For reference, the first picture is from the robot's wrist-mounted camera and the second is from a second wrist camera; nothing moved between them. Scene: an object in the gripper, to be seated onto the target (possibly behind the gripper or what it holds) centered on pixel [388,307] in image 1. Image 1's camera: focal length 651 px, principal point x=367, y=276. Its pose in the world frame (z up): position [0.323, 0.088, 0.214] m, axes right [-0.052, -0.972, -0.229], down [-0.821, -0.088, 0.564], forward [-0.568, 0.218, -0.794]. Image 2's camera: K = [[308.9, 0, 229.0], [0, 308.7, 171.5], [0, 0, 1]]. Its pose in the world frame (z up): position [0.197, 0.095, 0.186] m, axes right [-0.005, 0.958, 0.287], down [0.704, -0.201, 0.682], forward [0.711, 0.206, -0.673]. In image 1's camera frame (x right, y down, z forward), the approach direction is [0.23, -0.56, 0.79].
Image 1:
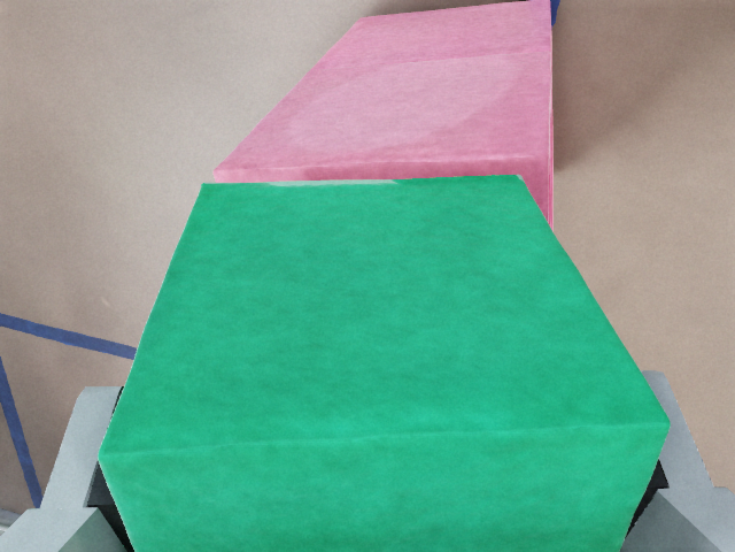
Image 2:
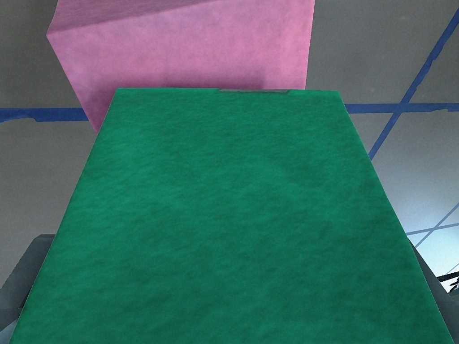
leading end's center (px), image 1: x=364, y=319
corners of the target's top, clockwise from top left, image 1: x=208, y=168, x=549, y=155, x=546, y=429, x=280, y=410
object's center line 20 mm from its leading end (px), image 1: x=365, y=406
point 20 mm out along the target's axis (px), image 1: x=364, y=380
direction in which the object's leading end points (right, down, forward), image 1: [-0.01, -0.56, 0.83]
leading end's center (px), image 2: x=226, y=175
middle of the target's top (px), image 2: x=208, y=121
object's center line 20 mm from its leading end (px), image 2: x=230, y=241
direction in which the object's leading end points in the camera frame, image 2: [-0.05, -0.72, 0.69]
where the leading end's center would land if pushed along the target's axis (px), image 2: x=213, y=143
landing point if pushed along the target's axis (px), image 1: x=381, y=273
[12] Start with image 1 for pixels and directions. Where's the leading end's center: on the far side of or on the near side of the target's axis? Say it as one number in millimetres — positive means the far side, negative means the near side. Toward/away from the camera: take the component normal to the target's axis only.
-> -7
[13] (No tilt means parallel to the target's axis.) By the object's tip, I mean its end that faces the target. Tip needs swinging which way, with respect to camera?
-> Toward the camera.
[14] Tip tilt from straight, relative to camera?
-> 5° away from the camera.
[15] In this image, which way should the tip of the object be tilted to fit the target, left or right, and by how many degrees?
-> Right, 13 degrees
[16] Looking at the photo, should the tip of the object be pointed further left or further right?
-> It should be pointed further right.
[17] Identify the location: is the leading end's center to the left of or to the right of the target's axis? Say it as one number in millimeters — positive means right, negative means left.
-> -3
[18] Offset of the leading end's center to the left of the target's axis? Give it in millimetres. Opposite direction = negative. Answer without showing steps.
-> +3
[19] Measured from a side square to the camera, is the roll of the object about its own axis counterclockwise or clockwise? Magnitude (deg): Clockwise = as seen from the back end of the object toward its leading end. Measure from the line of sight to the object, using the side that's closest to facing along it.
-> 1 deg counterclockwise
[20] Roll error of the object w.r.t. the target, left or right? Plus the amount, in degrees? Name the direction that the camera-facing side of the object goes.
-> 7 deg right
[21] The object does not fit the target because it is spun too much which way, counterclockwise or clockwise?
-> clockwise
